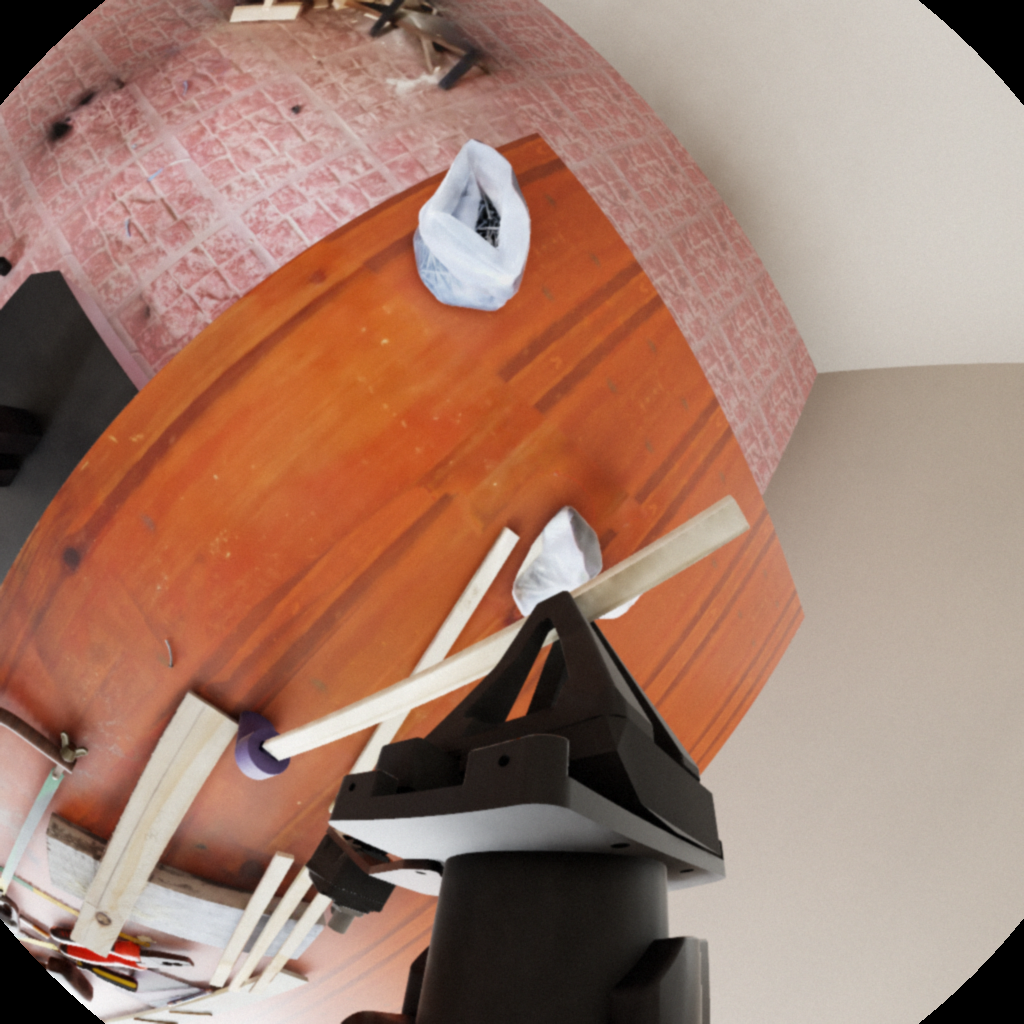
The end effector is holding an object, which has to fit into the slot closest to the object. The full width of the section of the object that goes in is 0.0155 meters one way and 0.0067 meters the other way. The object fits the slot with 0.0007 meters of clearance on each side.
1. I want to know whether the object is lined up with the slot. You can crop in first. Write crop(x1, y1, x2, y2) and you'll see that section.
crop(250, 710, 350, 810)
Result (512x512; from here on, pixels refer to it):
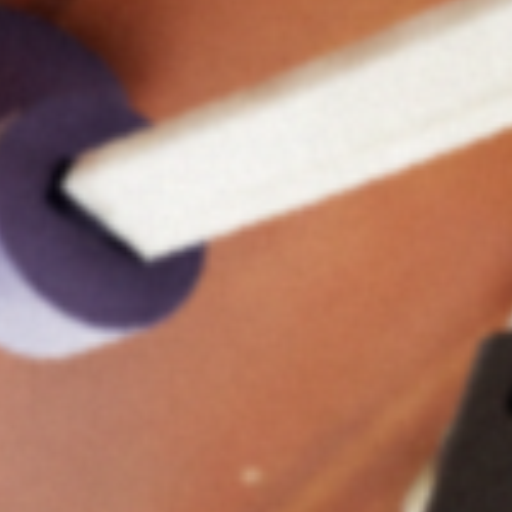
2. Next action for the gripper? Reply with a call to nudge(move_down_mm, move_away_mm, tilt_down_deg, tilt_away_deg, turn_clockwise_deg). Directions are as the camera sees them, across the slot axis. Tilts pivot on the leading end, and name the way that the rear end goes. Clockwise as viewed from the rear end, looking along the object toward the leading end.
nudge(-0.3, 0.4, -1, 0, -9)
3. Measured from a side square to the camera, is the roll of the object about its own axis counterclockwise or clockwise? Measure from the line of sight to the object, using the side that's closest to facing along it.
Counterclockwise
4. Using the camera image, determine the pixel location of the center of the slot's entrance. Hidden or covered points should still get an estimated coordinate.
[101, 210]
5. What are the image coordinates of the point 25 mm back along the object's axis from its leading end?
[201, 173]
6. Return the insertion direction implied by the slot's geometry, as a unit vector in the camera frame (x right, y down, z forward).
[-0.78, 0.54, 0.31]
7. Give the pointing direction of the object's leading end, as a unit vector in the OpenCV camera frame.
[-0.79, 0.52, 0.31]
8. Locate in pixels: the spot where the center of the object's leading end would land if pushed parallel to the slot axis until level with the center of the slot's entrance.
[100, 213]
